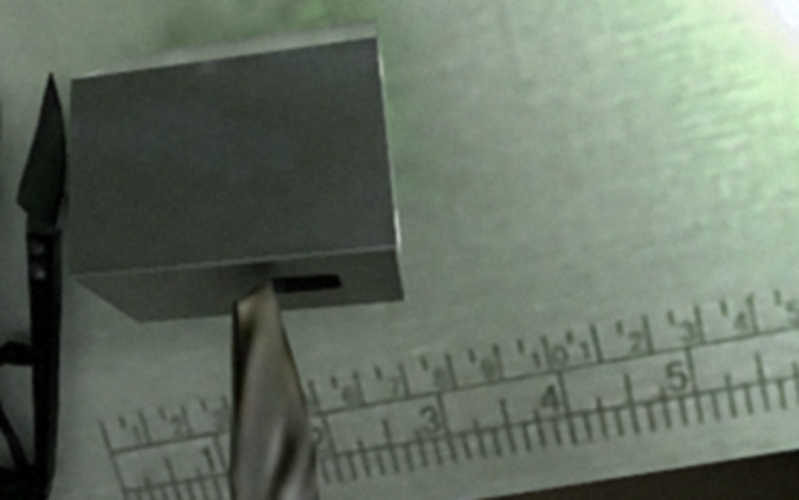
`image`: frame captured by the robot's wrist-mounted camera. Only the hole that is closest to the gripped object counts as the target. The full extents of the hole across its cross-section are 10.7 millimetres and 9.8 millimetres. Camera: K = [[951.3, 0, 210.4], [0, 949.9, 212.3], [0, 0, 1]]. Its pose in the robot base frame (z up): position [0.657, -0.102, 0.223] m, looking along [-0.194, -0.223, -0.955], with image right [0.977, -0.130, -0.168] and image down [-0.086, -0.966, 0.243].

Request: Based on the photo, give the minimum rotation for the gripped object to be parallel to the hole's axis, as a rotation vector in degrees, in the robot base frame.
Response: [-14, 1, 2]
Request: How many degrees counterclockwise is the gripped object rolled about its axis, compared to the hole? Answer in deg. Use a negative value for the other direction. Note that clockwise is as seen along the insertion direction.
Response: -17
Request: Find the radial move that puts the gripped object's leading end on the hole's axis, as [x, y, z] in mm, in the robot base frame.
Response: [5.1, -4.3, -7.0]
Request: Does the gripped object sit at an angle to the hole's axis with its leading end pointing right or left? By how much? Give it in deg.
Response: Right, 1 degree
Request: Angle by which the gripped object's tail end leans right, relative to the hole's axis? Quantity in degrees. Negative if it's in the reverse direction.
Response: -1
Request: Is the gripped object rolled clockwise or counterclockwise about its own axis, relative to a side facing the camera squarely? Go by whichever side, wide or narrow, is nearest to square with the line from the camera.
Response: Clockwise
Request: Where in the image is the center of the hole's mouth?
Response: [303, 283]
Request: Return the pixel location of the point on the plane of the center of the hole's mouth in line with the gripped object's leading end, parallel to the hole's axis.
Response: [260, 273]
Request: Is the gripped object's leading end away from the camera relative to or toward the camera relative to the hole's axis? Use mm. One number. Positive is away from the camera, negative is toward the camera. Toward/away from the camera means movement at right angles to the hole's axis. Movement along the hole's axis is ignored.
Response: -7.5
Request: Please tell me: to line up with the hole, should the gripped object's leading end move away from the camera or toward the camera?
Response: Away
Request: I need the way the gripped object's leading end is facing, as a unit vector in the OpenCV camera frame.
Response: [-0.04, -1.00, 0.08]
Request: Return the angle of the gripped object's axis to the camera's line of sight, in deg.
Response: 89 degrees
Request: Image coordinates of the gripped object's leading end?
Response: [260, 280]
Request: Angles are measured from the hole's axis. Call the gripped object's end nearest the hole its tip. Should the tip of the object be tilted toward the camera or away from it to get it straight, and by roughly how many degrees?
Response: Away from the camera, 14°
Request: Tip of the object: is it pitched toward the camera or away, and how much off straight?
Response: Toward, 14°
